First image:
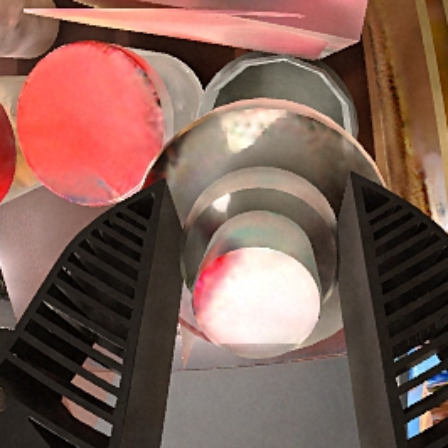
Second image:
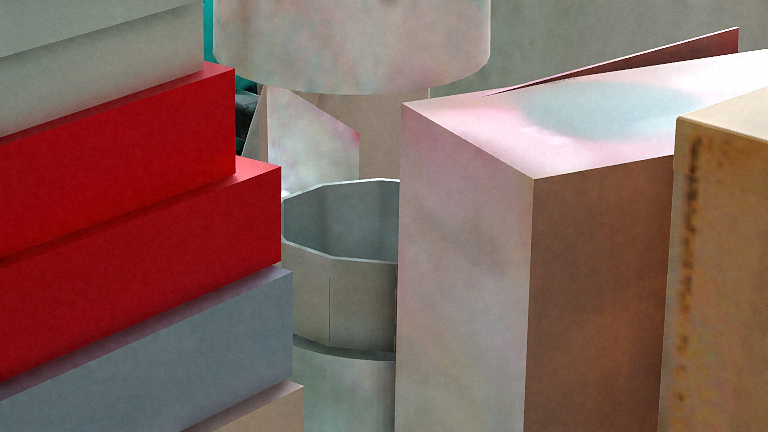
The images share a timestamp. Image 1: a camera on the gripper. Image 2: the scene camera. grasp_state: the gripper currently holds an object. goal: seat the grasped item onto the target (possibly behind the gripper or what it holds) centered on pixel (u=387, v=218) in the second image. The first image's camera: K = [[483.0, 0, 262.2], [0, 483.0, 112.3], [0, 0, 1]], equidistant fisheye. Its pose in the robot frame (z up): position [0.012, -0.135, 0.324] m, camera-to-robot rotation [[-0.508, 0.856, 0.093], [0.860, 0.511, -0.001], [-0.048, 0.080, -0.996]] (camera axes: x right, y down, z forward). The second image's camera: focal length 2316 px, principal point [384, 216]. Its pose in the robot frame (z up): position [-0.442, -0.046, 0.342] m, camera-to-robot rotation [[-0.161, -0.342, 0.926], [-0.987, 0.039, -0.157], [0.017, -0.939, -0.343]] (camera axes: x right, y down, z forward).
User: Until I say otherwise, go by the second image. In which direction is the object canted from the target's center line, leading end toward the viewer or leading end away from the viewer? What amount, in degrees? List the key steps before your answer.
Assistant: Leading end at [351, 50]
10 mm back along its center line: [351, 6]
If it were straight, that would be at [352, 6]
The difference has a component of 0.4 px toward the viewer
At about 1.17 px/mm, that's 0.4 / 1.17 = 0.3 mm
Its rear end leans asin(0.3 / 10) = 2° that way, so its leading end points away from the viewer
Answer: Away, 2°
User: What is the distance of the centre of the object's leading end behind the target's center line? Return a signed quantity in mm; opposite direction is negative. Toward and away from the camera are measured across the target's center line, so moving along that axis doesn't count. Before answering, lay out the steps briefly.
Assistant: Leading end at [351, 50], target at [387, 218]
Gap along the axis ≈ 34.8 mm
Pushed straight on, it lands at [349, 197]
Its miss has a component of 20.7 px away from the viewer
Scale that way ≈ 1.52 px/mm
Offset = 20.7 / 1.52 = 13.6 mm
Answer: +13.6
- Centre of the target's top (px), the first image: [275, 137]
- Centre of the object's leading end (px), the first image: [264, 214]
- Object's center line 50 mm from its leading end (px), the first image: [257, 293]
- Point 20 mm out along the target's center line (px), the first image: [273, 146]
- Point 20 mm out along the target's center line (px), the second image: [389, 132]
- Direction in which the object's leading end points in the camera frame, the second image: [-0.01, 0.93, 0.37]
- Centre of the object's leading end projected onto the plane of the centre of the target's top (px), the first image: [268, 184]
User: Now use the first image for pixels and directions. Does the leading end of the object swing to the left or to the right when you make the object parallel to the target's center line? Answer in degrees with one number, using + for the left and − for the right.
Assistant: -1
